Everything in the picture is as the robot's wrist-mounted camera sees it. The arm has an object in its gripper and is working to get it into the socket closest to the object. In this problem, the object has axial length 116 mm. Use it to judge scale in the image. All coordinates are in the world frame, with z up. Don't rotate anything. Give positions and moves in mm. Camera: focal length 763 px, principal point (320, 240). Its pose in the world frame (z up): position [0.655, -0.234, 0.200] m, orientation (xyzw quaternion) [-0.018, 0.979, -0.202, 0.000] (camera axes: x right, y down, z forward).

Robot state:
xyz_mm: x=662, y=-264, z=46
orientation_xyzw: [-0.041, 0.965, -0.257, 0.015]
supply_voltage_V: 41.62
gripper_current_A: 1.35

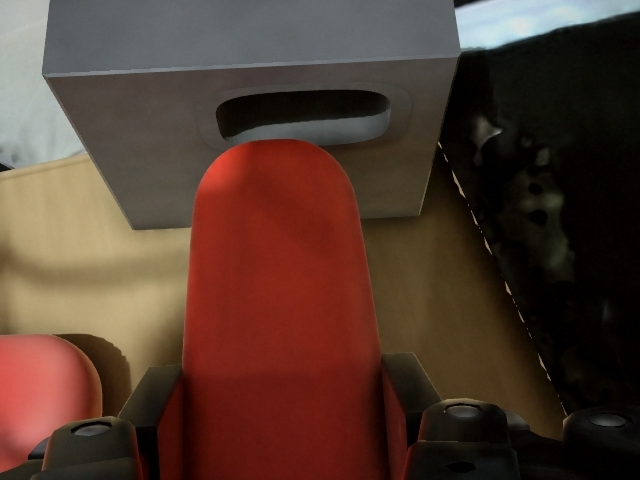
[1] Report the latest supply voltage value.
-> 41.62 V

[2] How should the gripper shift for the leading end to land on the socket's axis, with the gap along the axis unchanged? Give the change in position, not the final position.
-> x=-7, y=-1, z=0

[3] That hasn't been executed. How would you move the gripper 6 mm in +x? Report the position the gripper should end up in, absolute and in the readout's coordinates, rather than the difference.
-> x=668, y=-264, z=46
